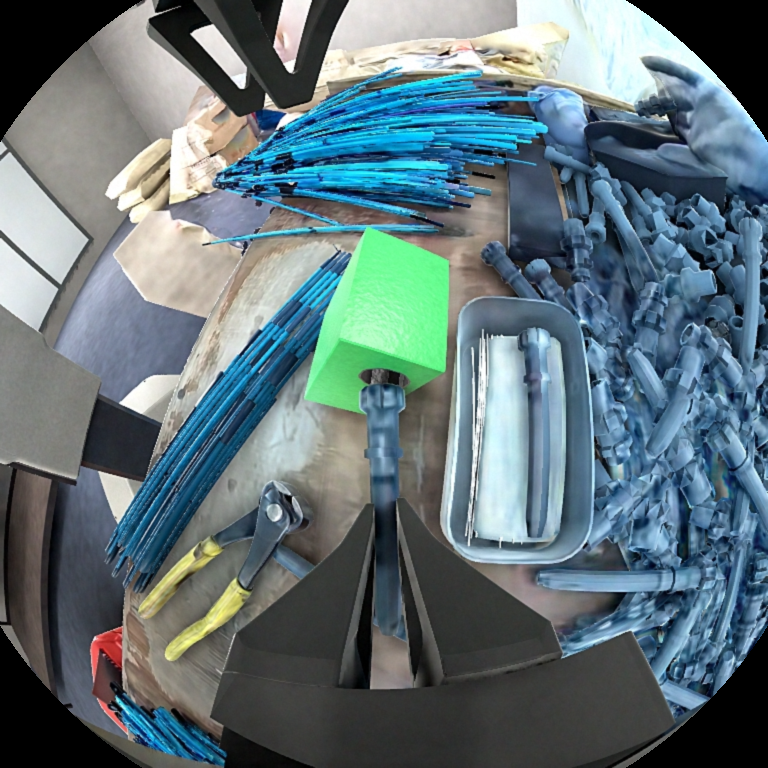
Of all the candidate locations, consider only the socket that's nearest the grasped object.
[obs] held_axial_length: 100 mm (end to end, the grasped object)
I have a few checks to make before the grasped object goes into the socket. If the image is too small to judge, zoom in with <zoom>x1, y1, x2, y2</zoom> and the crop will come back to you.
<zoom>240, 350, 500, 610</zoom>
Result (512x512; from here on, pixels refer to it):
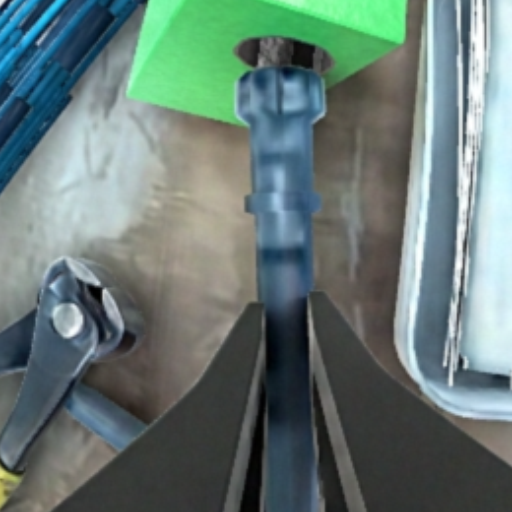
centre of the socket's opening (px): (284, 58)
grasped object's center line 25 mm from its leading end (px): (282, 200)
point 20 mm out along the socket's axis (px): (269, 157)
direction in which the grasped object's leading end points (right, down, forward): [-0.03, -0.96, 0.28]
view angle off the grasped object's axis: 75°
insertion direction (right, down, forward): [0.13, -0.92, 0.37]
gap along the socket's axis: 0.2 cm
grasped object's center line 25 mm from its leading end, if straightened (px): (261, 197)
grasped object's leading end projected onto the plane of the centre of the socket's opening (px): (280, 65)

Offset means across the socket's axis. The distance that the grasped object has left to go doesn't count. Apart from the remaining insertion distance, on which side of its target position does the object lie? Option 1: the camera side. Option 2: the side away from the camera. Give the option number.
2

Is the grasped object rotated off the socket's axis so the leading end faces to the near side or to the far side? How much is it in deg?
5° to the near side

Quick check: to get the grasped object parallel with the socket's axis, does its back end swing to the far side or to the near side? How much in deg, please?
5° to the near side

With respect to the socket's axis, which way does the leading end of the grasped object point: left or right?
left
